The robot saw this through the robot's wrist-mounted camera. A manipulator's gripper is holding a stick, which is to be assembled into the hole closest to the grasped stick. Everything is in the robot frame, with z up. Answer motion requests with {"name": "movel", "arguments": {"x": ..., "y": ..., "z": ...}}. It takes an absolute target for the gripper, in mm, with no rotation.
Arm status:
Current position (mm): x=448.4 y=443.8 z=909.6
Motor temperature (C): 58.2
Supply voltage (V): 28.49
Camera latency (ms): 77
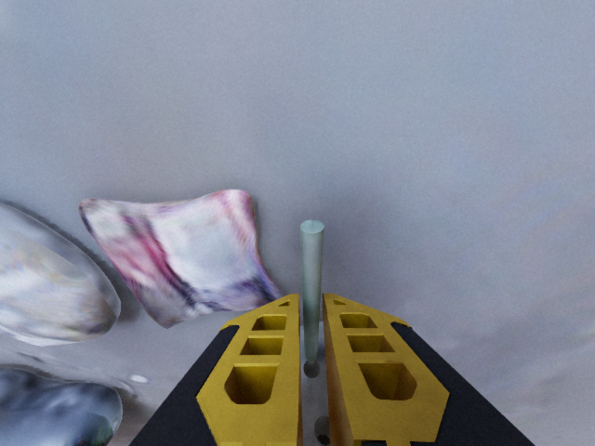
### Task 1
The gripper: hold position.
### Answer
{"name": "movel", "arguments": {"x": 448.4, "y": 443.8, "z": 909.6}}
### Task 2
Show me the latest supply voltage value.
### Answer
28.49 V
